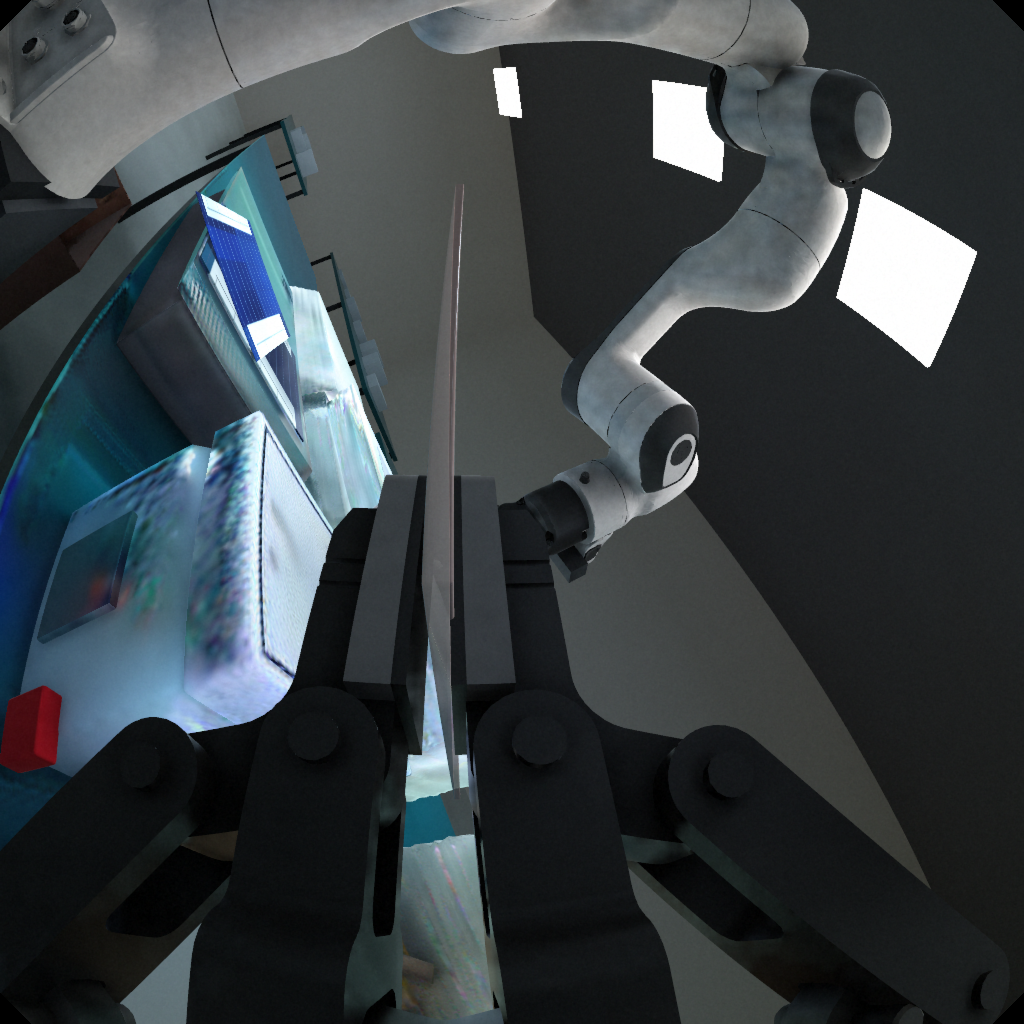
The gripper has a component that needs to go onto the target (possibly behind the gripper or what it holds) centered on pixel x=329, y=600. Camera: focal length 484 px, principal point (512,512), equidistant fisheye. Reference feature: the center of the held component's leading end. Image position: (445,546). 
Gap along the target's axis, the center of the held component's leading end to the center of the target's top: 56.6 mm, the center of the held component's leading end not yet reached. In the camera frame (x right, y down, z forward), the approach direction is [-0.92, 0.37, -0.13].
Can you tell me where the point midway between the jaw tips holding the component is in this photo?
(439,547)
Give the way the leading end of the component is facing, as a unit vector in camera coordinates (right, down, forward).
[-0.99, 0.00, -0.12]
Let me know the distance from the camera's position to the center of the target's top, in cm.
21.4 cm
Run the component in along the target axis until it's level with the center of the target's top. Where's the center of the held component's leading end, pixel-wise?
(315,598)
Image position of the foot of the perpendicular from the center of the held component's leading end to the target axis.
(449,552)
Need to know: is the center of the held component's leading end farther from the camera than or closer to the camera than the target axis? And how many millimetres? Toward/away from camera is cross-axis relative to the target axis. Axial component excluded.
17.3 mm closer
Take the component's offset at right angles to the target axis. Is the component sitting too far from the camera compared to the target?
No
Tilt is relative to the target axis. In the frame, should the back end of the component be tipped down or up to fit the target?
up
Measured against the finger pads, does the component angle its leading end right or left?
Left
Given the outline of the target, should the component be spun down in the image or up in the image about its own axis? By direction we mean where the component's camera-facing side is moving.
Up
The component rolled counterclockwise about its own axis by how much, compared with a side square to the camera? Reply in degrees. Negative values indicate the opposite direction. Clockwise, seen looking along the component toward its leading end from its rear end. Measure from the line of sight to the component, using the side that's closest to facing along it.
-35
